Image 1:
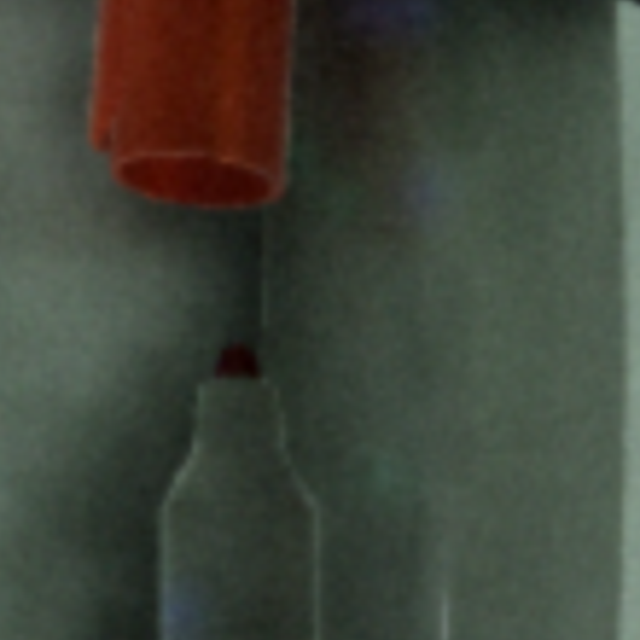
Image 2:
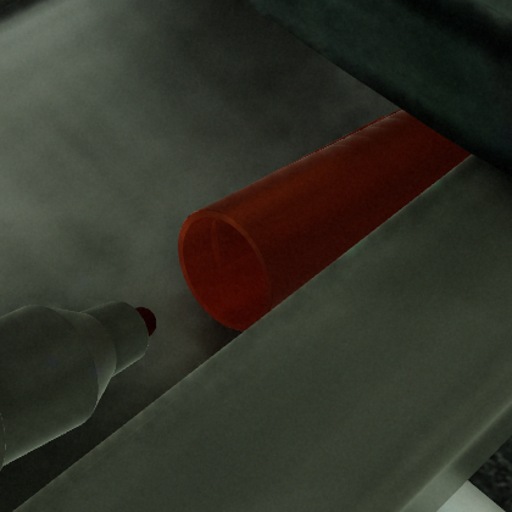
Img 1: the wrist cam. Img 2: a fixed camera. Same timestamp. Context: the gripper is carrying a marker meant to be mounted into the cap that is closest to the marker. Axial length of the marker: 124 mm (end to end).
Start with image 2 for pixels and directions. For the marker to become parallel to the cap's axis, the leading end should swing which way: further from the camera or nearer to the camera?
Nearer
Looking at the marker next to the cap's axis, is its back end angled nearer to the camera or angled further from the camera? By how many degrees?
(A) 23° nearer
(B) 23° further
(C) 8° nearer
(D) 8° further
C
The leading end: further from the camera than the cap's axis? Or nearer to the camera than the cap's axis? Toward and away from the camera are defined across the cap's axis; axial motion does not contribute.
Nearer
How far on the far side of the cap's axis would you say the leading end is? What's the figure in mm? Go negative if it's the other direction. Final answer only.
-5.2
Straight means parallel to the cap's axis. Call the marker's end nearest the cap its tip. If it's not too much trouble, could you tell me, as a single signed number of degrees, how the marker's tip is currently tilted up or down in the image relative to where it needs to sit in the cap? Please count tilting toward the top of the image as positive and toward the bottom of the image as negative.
-2°
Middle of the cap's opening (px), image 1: [196, 180]
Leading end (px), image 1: [237, 347]
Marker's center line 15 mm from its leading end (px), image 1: [240, 503]
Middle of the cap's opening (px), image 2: [223, 271]
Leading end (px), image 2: [150, 318]
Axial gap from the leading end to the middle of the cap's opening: 16.5 mm
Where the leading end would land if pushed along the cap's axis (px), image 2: [250, 263]
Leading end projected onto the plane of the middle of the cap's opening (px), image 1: [251, 180]
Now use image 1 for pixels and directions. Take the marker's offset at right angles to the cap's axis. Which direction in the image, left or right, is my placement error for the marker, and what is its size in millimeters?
Right, 4.8 mm
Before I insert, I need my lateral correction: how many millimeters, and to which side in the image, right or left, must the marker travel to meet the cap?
4.8 mm, left
